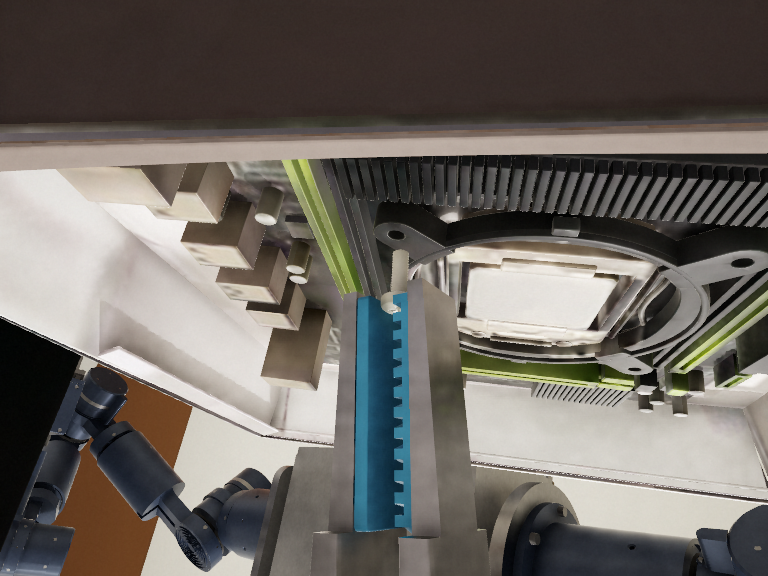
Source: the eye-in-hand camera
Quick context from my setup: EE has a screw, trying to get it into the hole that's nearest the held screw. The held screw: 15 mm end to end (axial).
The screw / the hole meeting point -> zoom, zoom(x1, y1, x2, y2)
zoom(340, 210, 460, 330)
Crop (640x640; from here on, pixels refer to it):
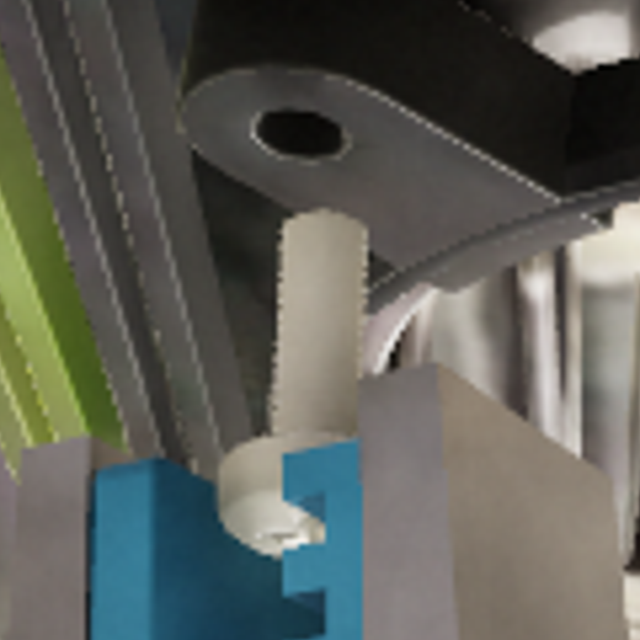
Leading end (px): [324, 225]
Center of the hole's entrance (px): [299, 136]
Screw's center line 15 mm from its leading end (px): [313, 531]
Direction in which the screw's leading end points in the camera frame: [0.05, -0.91, 0.42]
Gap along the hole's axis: 5.5 mm
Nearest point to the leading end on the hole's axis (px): [281, 238]
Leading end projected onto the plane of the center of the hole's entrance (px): [342, 121]
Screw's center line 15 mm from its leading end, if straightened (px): [274, 527]

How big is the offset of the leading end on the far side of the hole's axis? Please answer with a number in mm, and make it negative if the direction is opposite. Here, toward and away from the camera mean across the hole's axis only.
-2.0

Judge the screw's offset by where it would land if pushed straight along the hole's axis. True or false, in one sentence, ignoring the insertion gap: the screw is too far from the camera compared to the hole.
False, it is not too far from the camera.
